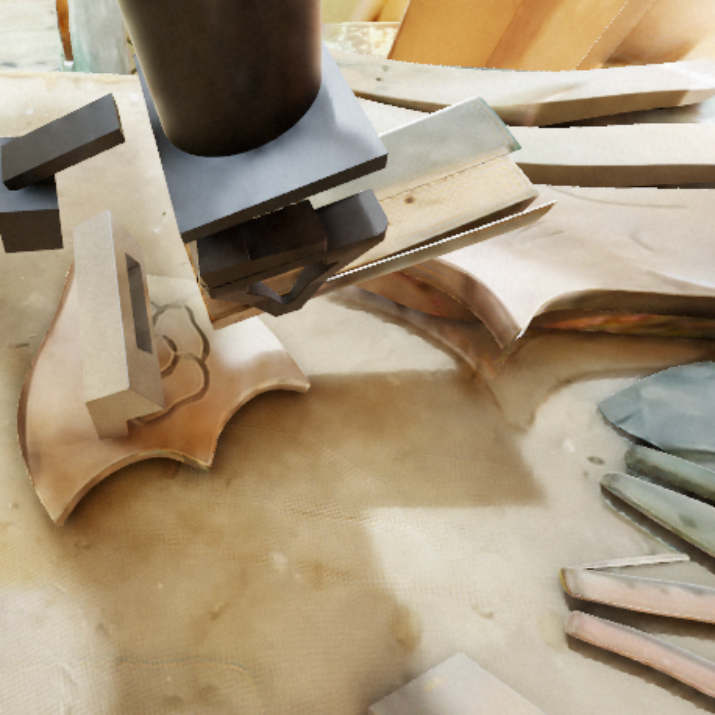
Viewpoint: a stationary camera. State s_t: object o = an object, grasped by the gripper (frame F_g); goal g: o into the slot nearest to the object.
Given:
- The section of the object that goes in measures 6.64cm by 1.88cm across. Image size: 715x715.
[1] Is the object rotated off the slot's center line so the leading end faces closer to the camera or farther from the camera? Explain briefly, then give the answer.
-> If it were straight, the object would be seen about 77° from end-on
It's seen about 89° from end-on
Its tail end leans 89 - 77 = 12° farther from the camera, so its leading end points closer to the camera
=> Closer
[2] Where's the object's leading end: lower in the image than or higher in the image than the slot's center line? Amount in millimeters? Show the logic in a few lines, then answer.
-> Leading end at (195, 279), slot at (138, 302)
Gap along the axis ≈ 36.3 mm
Pushed straight in, it lands at (138, 302)
Its miss has a component of 0.3 px up in the image
Scale that way ≈ 1.72 px/mm
Offset = 0.3 / 1.72 = 0.2 mm
=> Higher, 0.2 mm
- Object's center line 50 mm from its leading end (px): (285, 244)
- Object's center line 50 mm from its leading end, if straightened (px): (286, 242)
